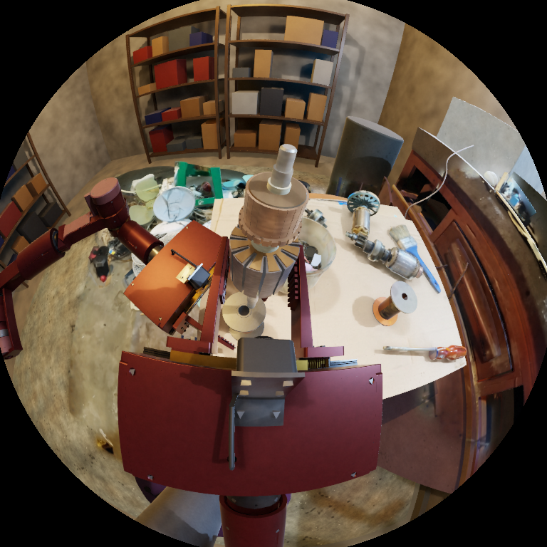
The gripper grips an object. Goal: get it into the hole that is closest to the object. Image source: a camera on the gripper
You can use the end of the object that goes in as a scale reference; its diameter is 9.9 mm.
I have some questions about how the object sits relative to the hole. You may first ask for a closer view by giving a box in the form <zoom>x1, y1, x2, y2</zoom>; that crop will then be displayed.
<zoom>210, 240, 310, 340</zoom>
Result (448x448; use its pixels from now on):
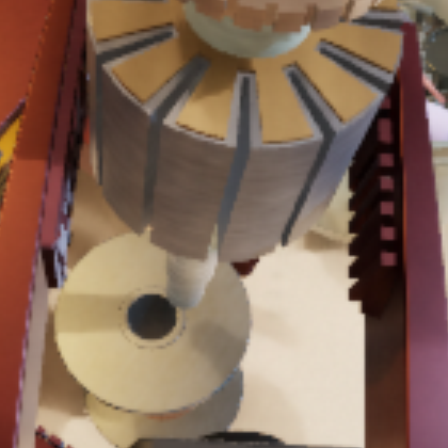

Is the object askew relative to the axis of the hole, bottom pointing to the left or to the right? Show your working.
Bottom at [183, 292]
50 mm back along its center line: [201, 213]
If it were straight, that would be at [178, 200]
The difference has a component of 21.4 px to the right
At about 4.72 px/mm, that's 21.4 / 4.72 = 4.5 mm
Its rear end leans asin(4.5 / 50) = 5° that way, so its bottom points to the left
Answer: Left

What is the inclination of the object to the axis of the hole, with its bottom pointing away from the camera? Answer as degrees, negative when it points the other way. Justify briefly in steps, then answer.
Bottom at [183, 292]
50 mm back along its center line: [201, 213]
If it were straight, that would be at [178, 200]
The difference has a component of 14.7 px nearer to the camera
At about 4.16 px/mm, that's 14.7 / 4.16 = 3.5 mm
Its rear end leans asin(3.5 / 50) = 4° that way, so its bottom points further from the camera
Answer: +4

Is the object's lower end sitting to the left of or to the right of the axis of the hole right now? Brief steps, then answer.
Bottom at [183, 292], hole at [152, 316]
Gap along the axis ≈ 14.9 mm
Pushed straight in, it lands at [185, 313]
Its miss has a component of 33.3 px to the right
Scale that way ≈ 3.6 px/mm
Offset = 33.3 / 3.6 = 9.2 mm
Answer: Right
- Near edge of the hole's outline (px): [154, 339]
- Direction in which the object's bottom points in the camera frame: [-0.18, 0.48, 0.86]
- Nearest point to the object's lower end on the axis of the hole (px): [148, 296]
